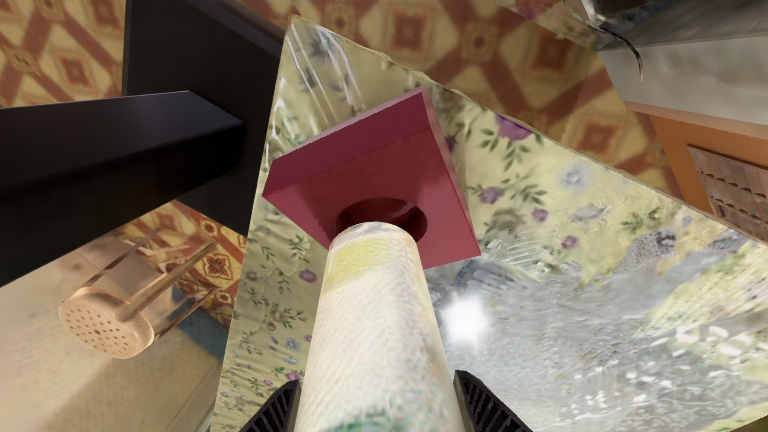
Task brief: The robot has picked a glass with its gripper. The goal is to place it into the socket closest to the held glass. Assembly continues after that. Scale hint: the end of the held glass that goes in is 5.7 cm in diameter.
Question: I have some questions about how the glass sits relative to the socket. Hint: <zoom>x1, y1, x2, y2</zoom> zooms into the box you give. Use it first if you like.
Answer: <zoom>190, 92, 530, 432</zoom>
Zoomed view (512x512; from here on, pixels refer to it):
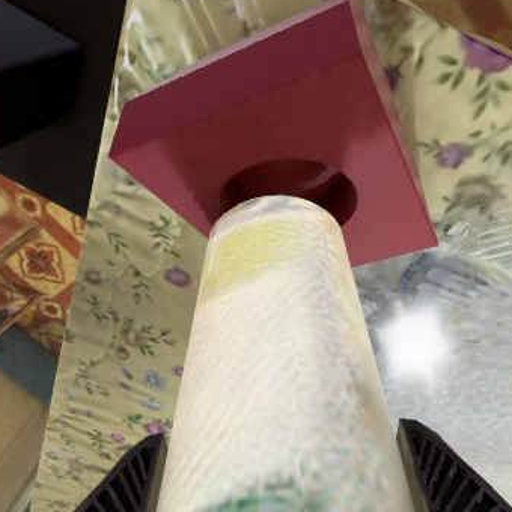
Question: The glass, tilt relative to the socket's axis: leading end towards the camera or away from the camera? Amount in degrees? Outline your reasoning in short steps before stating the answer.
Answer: If it were straight, the glass would be seen about 58° from end-on
It's seen about 48° from end-on
Its back end leans 58 - 48 = 10° towards the camera, so its leading end points away from the camera
Answer: away, 10 degrees
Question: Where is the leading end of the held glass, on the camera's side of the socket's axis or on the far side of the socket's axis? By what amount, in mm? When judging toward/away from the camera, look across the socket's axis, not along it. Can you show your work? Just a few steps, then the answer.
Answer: Leading end at (276, 240), socket at (287, 206)
Gap along the axis ≈ 9.2 mm
Pushed straight in, it lands at (275, 222)
Its miss has a component of 15.8 px away from the camera
Scale that way ≈ 1.36 px/mm
Offset = 15.8 / 1.36 = 11.6 mm
Answer: far side, 11.6 mm
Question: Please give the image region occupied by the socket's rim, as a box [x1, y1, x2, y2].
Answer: [217, 159, 357, 242]
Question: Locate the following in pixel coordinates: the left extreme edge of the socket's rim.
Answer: (217, 208)
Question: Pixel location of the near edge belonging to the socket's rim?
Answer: (287, 158)
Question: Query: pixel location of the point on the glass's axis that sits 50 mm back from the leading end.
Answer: (279, 353)
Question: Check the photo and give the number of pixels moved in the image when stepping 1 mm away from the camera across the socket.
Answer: 1.4
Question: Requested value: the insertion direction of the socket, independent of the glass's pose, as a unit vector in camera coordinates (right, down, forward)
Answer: [-0.04, -0.78, 0.63]
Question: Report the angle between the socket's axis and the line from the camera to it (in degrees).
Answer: 54 degrees
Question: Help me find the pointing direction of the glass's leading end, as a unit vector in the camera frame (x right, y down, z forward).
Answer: [-0.05, -0.65, 0.76]
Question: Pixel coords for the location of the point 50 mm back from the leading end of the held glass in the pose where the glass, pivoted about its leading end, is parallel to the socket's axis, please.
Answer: (278, 364)
